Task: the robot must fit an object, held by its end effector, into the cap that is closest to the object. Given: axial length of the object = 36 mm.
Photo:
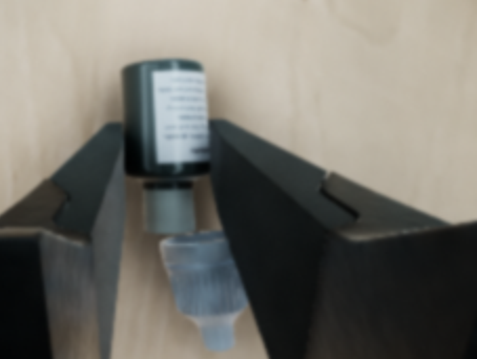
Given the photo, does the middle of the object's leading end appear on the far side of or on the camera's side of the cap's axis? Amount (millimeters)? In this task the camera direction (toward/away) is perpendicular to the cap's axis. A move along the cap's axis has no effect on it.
Unclear from this view: probably between 5.0 mm to the camera's side and 8.0 mm to the far side. I'd look again from closer, or from another side.

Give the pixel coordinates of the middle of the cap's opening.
(200, 237)

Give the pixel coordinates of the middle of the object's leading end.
(169, 229)

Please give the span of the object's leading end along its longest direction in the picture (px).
51

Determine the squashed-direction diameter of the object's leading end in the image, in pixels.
8

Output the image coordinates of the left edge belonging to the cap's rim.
(165, 241)

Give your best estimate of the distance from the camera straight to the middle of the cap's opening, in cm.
10.9 cm

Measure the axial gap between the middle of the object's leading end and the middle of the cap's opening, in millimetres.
2.1

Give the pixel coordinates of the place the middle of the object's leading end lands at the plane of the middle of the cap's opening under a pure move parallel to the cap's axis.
(171, 240)

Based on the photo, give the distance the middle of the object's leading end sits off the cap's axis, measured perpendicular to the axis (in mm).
6.2

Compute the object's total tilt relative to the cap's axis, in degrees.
7.1
